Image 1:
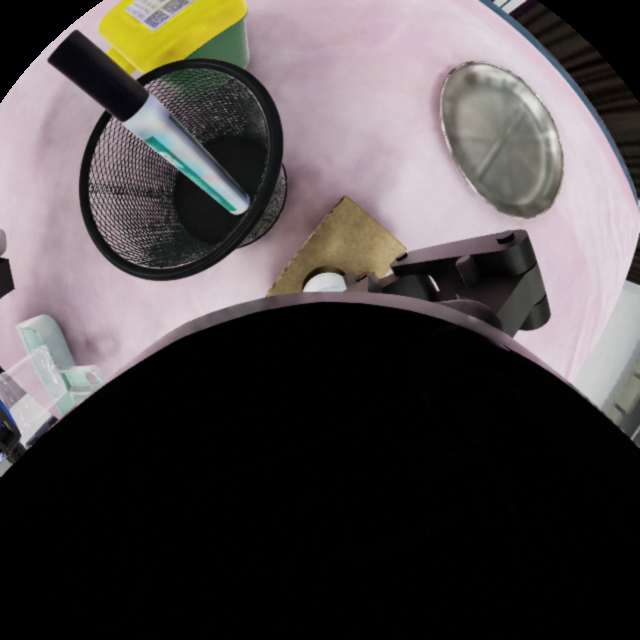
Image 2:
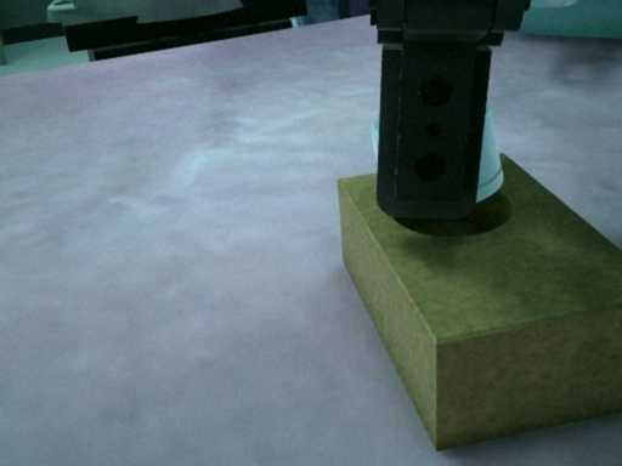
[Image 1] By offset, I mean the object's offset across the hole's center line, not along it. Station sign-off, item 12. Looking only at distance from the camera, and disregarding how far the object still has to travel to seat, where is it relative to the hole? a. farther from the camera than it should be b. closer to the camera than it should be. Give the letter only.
a

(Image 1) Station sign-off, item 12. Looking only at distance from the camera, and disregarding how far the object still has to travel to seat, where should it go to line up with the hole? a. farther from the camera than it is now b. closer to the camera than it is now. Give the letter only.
b

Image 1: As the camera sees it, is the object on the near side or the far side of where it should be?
the far side

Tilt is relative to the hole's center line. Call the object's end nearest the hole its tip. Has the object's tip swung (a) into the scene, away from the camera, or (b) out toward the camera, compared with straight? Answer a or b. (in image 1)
b

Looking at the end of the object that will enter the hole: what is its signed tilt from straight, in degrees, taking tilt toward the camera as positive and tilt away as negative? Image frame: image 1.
10°
